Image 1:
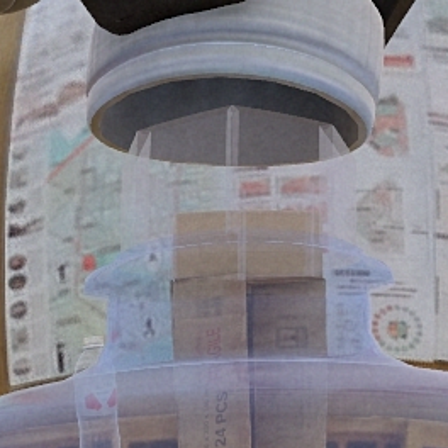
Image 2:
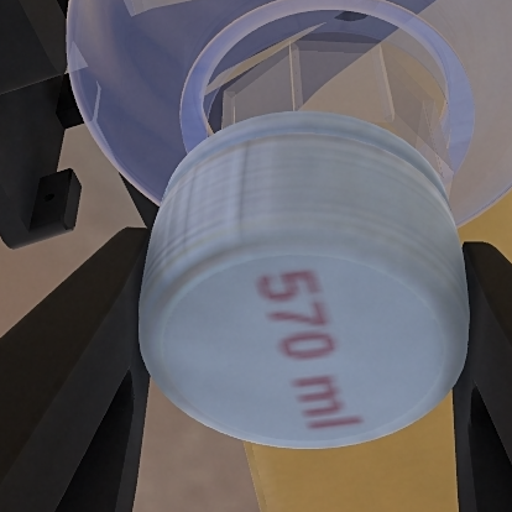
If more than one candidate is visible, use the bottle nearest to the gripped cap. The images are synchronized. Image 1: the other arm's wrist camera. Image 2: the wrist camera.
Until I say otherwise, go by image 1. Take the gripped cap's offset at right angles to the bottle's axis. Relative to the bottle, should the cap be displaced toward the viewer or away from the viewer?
Away from the viewer

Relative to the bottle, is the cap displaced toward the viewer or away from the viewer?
Toward the viewer

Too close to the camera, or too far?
Too close.

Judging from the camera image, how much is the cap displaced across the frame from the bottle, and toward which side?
1.1 mm toward the left

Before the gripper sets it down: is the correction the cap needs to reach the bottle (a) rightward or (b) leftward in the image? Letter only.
a

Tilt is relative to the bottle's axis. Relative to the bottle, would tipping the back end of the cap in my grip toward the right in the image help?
No

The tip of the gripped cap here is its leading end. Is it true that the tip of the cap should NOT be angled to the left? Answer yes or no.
yes

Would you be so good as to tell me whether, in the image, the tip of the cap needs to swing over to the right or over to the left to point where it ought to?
It needs to swing 4° over to the right.

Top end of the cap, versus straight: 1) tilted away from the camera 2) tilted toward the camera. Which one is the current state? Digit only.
2
